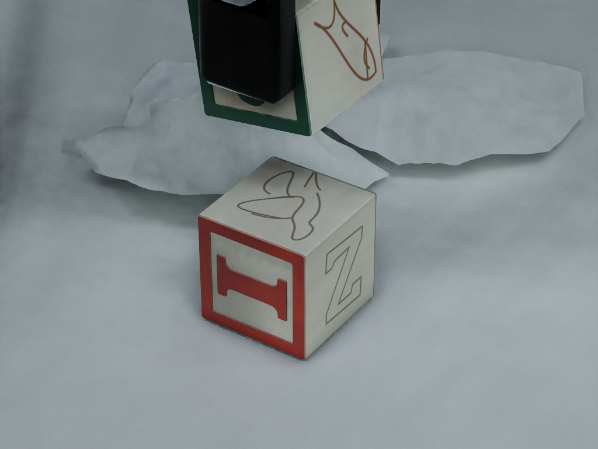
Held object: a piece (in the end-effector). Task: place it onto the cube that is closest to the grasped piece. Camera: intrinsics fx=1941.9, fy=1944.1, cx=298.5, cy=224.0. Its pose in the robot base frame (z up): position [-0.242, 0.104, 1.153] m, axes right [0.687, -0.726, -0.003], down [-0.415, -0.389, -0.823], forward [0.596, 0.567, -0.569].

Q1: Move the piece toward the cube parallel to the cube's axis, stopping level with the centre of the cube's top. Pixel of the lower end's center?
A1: [295, 176]
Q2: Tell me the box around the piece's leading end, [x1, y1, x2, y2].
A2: [204, 61, 385, 138]
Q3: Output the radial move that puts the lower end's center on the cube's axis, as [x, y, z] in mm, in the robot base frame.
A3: [-9.4, -6.4, 0.0]
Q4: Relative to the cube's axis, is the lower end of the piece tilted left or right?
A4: right
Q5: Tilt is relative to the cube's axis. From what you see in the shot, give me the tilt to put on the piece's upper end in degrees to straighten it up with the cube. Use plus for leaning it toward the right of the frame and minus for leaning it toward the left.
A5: 6°
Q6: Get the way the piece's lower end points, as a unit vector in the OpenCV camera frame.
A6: [0.11, 0.86, 0.49]
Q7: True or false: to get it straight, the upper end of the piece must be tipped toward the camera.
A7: True
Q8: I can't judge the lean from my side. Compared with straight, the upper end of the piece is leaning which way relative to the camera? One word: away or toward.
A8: away
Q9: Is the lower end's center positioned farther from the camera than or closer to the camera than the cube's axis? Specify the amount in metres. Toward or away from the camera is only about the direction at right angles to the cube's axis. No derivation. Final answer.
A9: farther, 0.0112 m
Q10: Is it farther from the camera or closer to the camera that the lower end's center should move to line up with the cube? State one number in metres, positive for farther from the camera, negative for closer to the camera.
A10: -0.0112
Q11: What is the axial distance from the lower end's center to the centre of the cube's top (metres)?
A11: 0.0216 m
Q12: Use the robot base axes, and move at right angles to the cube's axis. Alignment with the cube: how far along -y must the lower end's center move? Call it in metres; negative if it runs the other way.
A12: 0.0064
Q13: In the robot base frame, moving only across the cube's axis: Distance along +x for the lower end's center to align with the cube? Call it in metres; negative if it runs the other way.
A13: -0.0094
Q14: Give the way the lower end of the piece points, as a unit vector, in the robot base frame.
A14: [0.01, -0.14, -0.99]
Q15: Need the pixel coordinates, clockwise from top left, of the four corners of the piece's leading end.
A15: [204, 115], [280, 61], [385, 80], [311, 138]
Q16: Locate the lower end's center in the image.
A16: [295, 98]
